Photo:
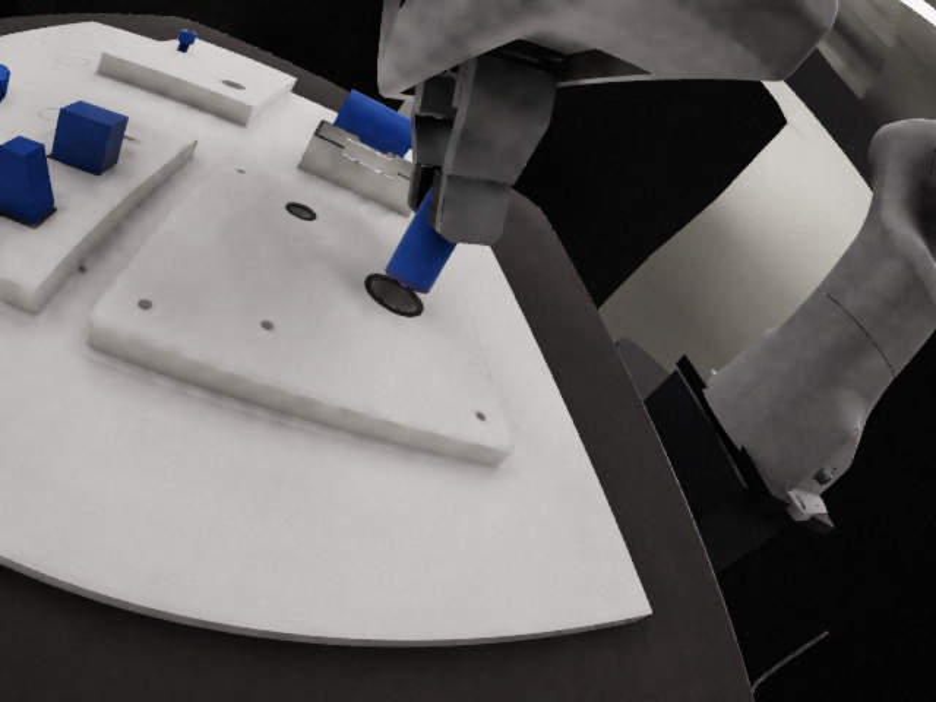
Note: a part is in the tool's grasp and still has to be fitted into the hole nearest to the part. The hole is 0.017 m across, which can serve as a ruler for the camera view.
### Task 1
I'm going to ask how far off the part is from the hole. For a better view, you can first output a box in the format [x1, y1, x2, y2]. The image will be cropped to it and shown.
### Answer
[330, 200, 480, 350]
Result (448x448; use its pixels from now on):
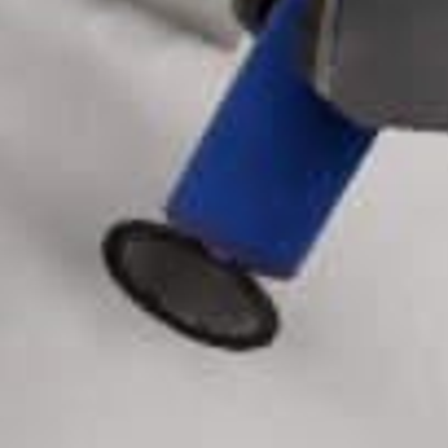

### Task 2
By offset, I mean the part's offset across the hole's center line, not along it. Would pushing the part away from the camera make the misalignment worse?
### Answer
No

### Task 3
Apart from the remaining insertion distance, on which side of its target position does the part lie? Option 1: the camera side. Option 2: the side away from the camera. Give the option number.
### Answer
1

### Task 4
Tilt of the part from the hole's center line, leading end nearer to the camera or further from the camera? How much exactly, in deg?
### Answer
14° nearer
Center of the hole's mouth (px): (193, 282)
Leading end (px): (227, 244)
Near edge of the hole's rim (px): (172, 315)
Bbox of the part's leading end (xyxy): [160, 207, 294, 283]
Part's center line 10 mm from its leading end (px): (272, 162)
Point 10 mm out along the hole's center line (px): (237, 212)
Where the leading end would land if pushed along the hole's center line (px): (196, 294)
